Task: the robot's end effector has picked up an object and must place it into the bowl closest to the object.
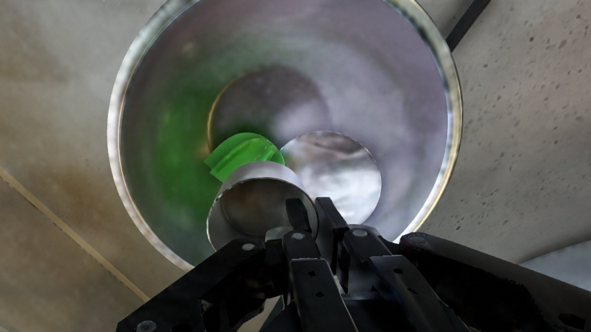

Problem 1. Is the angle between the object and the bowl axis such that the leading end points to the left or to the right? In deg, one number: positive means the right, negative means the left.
-1

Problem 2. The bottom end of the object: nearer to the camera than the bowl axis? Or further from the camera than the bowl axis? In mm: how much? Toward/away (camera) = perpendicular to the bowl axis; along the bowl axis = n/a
Further, 7.2 mm

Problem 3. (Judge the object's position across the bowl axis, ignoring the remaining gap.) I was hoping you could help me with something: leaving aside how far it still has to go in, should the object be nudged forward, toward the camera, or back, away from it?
forward

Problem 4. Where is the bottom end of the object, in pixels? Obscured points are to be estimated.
[261, 200]

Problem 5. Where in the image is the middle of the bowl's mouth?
[280, 171]

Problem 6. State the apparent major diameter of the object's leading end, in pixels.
86 px

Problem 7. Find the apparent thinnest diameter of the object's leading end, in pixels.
76 px

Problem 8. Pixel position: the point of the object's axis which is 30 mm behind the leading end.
[264, 228]

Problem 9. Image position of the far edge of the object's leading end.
[267, 236]

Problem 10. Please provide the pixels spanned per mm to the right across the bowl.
1.7

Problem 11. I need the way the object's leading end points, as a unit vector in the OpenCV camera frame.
[0.01, -0.52, 0.85]

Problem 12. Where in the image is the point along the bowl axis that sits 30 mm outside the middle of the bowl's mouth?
[285, 194]

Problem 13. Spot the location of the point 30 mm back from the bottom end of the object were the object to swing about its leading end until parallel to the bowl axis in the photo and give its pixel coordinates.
[263, 229]

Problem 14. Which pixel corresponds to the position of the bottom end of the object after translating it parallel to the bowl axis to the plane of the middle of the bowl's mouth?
[260, 185]
